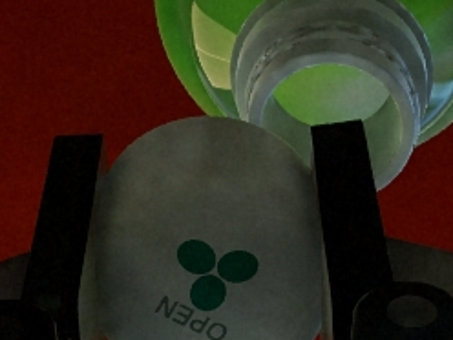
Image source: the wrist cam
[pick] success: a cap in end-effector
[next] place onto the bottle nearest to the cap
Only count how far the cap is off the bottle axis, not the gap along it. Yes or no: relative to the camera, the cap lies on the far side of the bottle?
Yes
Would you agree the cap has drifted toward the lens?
No
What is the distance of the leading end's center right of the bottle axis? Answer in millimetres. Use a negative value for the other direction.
-15.6
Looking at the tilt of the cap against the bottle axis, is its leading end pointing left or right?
Left
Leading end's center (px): [209, 217]
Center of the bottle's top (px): [330, 129]
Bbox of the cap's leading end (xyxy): [96, 112, 324, 316]
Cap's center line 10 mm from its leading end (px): [210, 256]
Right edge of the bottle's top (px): [416, 137]
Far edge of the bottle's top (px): [323, 204]
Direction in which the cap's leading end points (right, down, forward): [0.02, -0.31, 0.95]
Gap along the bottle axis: 27.8 mm
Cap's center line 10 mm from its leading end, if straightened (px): [203, 256]
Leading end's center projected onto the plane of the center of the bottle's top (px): [224, 125]
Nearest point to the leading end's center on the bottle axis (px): [330, 222]
